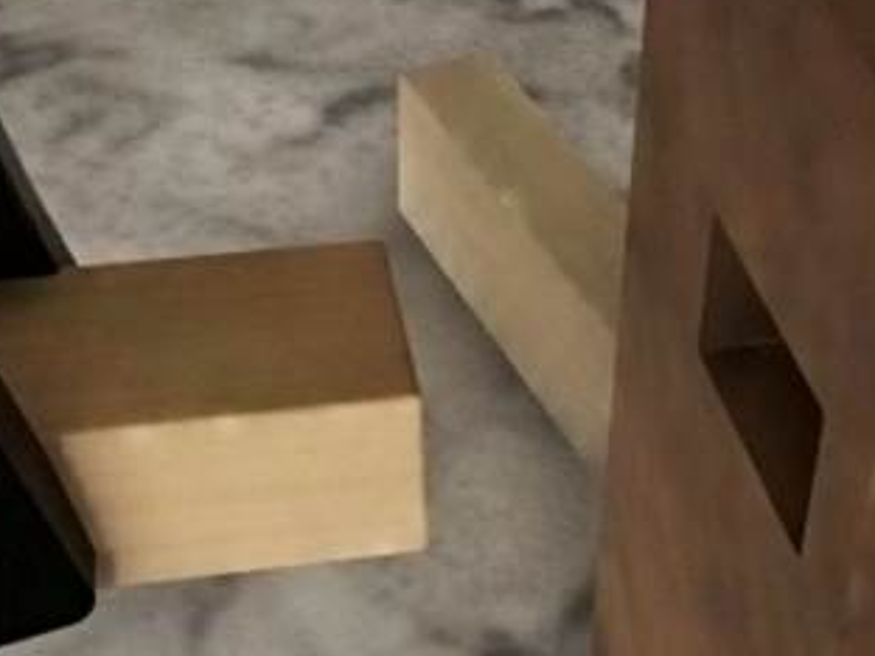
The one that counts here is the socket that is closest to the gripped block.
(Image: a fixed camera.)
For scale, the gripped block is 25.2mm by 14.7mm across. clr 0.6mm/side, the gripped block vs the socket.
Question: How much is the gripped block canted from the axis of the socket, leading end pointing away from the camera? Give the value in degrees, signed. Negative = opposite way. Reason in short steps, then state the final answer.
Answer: If it were straight, the gripped block would be seen about 81° from end-on
It's seen about 85° from end-on
Its tail end leans 85 - 81 = 4° away from the camera, so its leading end points toward the camera
=> -4

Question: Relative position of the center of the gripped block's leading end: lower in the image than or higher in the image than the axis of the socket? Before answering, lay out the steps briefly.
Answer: Leading end at x=406, y=387, socket at x=755, y=379
Gap along the axis ≈ 28.0 mm
Pushed straight in, it lands at x=728, y=341
Its miss has a component of 41.3 px up in the image
Scale that way ≈ 11.93 px/mm
Offset = 41.3 / 11.93 = 3.5 mm
=> Higher

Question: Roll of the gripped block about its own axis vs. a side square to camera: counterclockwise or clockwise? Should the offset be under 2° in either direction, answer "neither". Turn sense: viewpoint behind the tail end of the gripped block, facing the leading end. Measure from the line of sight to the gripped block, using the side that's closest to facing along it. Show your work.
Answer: Across its leading end, its midline runs from x=402, y=310 to x=409, y=460
Square to the camera, that would run from x=397, y=298 to x=414, y=476
So it's rolled about 33° clockwise
=> Clockwise

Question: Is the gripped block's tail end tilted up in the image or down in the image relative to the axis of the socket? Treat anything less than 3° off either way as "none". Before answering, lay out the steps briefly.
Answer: Leading end at x=406, y=387
20 mm back along its center line: x=157, y=413
If it were straight, that would be at x=158, y=422
The difference has a component of 9.3 px up in the image
At about 12.55 px/mm, that's 9.3 / 12.55 = 0.7 mm
Its tail end leans asin(0.7 / 20) = 2° that way, so its leading end points down in the image
=> none

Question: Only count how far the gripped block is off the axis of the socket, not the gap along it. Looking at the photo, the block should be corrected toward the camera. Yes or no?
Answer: Yes

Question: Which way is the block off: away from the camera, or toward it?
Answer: away

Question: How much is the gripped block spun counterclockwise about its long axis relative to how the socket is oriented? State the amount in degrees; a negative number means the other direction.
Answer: 9

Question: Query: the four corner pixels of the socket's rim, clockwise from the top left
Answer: x=713, y=209, x=824, y=414, x=799, y=560, x=697, y=350

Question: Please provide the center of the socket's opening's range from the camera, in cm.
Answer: 16.4 cm

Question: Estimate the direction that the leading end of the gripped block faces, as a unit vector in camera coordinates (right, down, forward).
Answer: [0.98, -0.09, 0.18]

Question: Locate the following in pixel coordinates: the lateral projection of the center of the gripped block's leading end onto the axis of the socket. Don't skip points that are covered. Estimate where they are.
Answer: x=422, y=428
